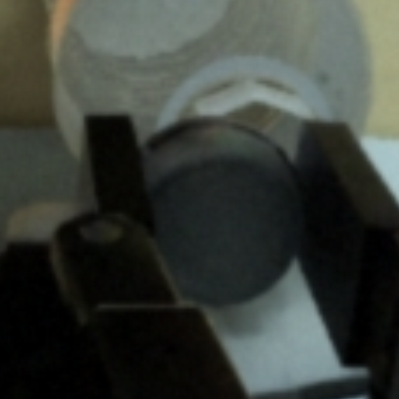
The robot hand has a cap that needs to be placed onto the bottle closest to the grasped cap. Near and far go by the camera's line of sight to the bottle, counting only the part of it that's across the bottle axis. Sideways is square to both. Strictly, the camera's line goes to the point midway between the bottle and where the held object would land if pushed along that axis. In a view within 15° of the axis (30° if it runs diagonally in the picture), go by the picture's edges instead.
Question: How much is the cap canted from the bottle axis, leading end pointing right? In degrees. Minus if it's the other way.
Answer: -1
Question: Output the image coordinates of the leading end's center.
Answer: (207, 204)
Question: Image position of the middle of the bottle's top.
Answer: (255, 164)
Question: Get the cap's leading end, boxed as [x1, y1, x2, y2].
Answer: [117, 116, 298, 289]
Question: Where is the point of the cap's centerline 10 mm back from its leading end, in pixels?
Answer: (218, 229)
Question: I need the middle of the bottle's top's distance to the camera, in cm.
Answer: 17.9 cm
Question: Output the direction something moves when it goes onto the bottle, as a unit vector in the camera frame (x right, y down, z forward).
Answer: [0.00, -0.27, 0.96]
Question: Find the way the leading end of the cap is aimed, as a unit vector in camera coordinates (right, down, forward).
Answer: [-0.01, -0.26, 0.97]
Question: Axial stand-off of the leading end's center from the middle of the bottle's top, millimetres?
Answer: 4 mm
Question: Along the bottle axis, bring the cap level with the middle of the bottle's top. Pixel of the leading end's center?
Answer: (204, 195)
